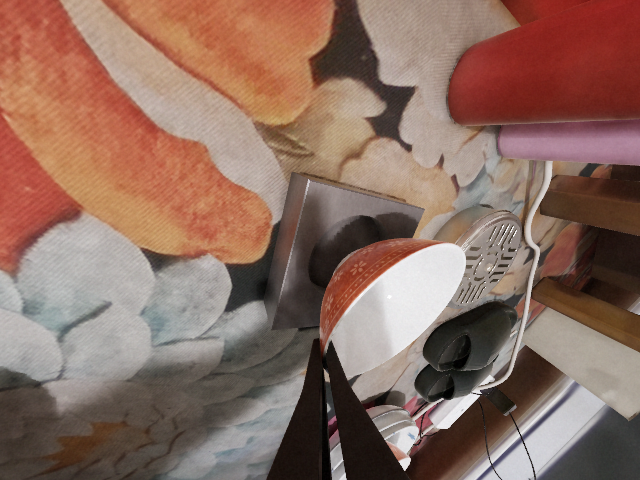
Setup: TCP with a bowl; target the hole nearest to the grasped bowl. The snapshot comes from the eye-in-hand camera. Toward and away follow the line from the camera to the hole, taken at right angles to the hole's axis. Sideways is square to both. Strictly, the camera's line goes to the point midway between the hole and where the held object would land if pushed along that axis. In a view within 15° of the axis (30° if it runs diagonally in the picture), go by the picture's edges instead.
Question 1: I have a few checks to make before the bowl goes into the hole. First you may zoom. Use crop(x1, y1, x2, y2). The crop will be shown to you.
crop(290, 190, 460, 360)
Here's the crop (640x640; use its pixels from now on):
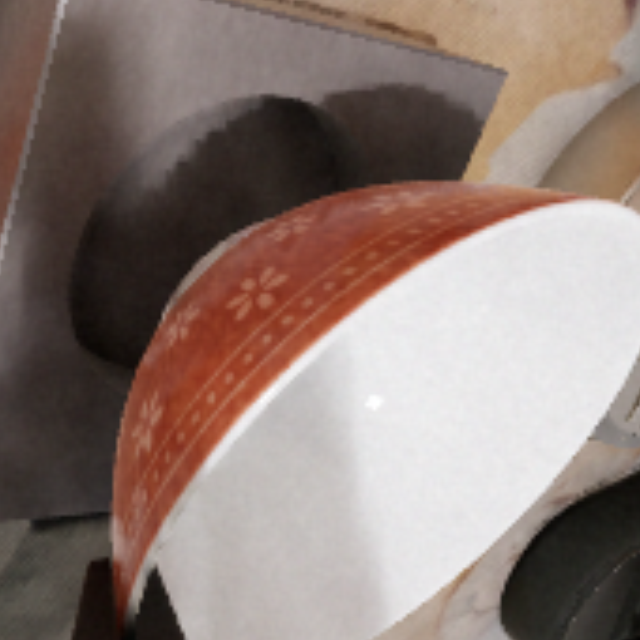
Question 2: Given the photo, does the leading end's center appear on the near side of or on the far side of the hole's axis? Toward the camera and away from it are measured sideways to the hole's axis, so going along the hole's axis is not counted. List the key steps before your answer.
Leading end at (248, 306), hole at (233, 262)
Gap along the axis ≈ 4.6 mm
Pushed straight in, it lands at (237, 295)
Its miss has a component of 25.8 px to the far side
Scale that way ≈ 3.38 px/mm
Offset = 25.8 / 3.38 = 7.6 mm
So: far side
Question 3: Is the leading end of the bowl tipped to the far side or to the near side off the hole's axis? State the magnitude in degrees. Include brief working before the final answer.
If it were straight, the bowl would be seen about 46° from end-on
It's seen about 56° from end-on
Its back end leans 56 - 46 = 10° to the far side, so its leading end points to the near side
So: near side, 10°
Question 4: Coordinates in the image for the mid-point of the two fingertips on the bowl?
(123, 575)
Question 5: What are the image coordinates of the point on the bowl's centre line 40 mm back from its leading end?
(381, 446)
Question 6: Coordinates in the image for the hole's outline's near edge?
(128, 161)
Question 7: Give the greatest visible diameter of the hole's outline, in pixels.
349 px
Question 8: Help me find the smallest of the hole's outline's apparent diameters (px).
259 px
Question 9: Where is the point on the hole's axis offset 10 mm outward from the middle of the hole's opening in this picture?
(258, 286)
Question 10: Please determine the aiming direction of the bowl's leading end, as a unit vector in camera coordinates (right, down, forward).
[-0.46, -0.51, 0.73]
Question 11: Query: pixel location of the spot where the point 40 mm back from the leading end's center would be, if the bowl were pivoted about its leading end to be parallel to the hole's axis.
(373, 427)
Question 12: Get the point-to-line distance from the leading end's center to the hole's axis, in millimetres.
8.8 mm
